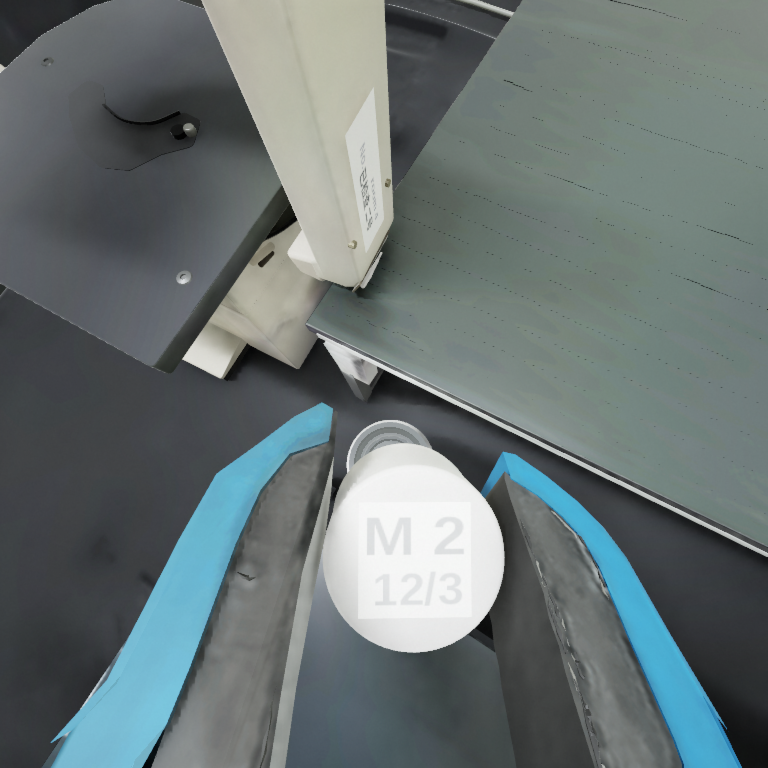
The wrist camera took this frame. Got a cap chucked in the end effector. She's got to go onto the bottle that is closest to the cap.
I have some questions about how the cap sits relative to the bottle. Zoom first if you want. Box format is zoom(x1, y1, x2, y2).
zoom(220, 310, 550, 640)
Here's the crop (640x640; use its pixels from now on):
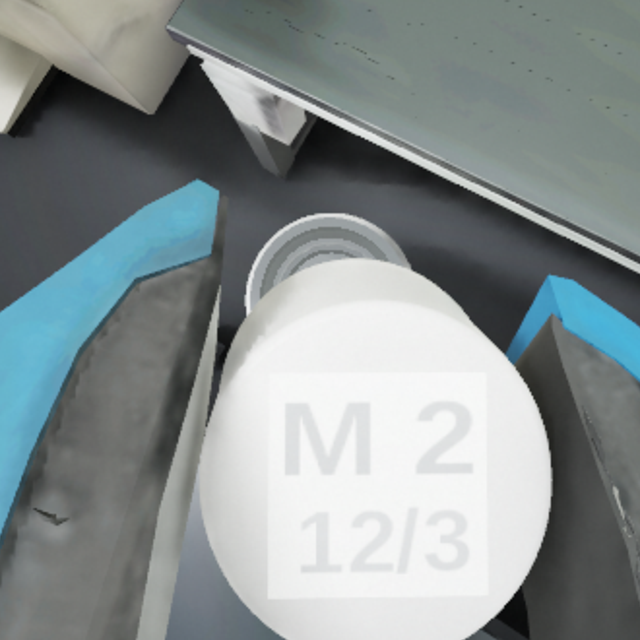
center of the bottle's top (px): (329, 297)
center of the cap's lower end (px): (356, 394)
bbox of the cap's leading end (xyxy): [222, 259, 489, 531]
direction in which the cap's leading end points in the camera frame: [-0.03, 0.05, 1.00]
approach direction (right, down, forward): [0.03, 0.26, 0.97]
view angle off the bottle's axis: 1 degree
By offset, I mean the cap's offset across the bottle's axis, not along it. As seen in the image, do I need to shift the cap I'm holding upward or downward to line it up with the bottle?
upward
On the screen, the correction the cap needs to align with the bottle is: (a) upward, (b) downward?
(a) upward
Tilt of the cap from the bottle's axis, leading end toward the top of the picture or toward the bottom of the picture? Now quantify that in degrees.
up, 12 degrees
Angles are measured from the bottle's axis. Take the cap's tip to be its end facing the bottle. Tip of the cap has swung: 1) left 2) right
1
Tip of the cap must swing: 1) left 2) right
2
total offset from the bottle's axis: 15.7 mm
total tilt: 13 degrees
